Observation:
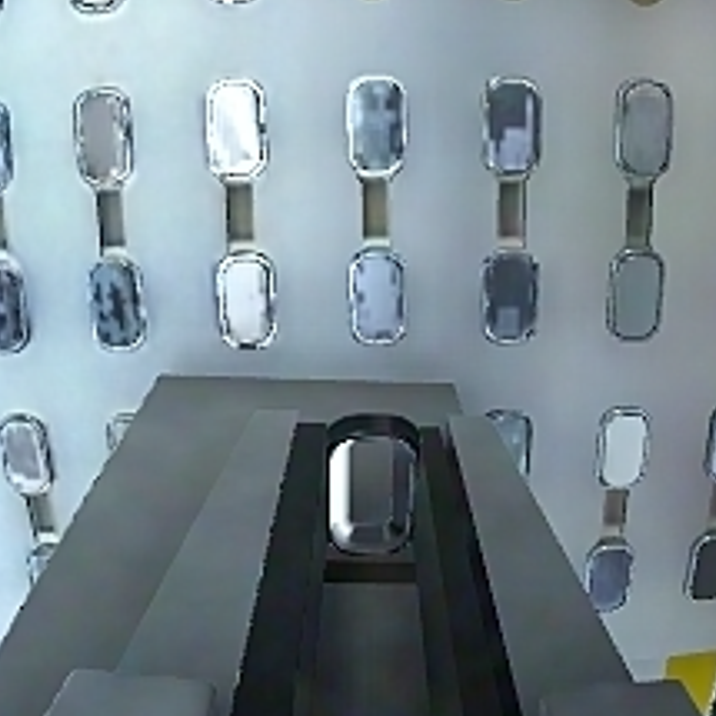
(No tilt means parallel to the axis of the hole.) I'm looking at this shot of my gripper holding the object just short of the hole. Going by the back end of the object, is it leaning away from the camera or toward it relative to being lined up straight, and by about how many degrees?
Toward the camera, 11°
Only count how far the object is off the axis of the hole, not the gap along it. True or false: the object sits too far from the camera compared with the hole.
True
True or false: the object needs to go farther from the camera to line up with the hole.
False
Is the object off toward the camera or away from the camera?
away from the camera
